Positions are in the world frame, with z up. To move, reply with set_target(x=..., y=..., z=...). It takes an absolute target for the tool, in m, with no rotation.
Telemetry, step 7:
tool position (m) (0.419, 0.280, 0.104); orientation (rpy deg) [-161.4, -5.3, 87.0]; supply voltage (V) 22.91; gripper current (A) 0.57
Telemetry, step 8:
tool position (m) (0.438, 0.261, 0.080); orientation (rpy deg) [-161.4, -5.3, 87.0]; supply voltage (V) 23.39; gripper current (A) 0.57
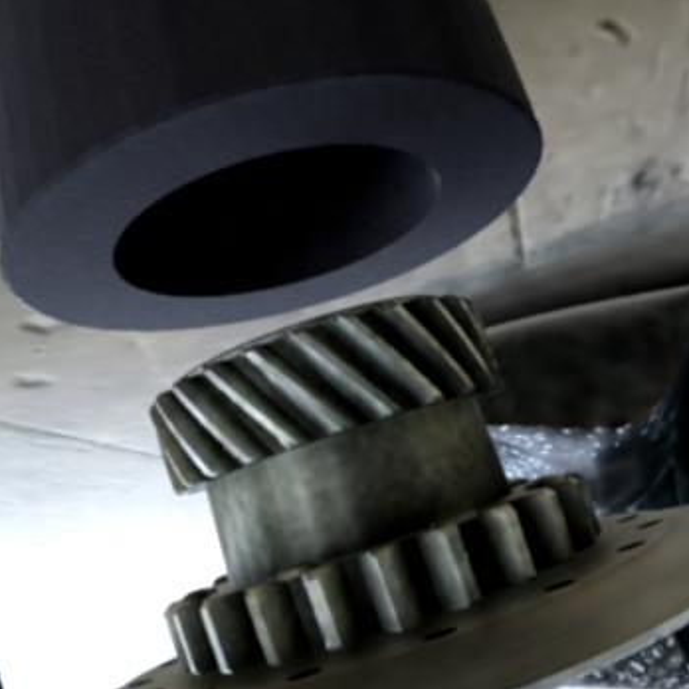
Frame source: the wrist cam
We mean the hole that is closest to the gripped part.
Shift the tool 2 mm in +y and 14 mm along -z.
set_target(x=0.438, y=0.263, z=0.066)
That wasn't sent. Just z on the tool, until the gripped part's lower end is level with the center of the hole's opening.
set_target(x=0.438, y=0.261, z=0.062)
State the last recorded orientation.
[-161.4, -5.3, 87.0]
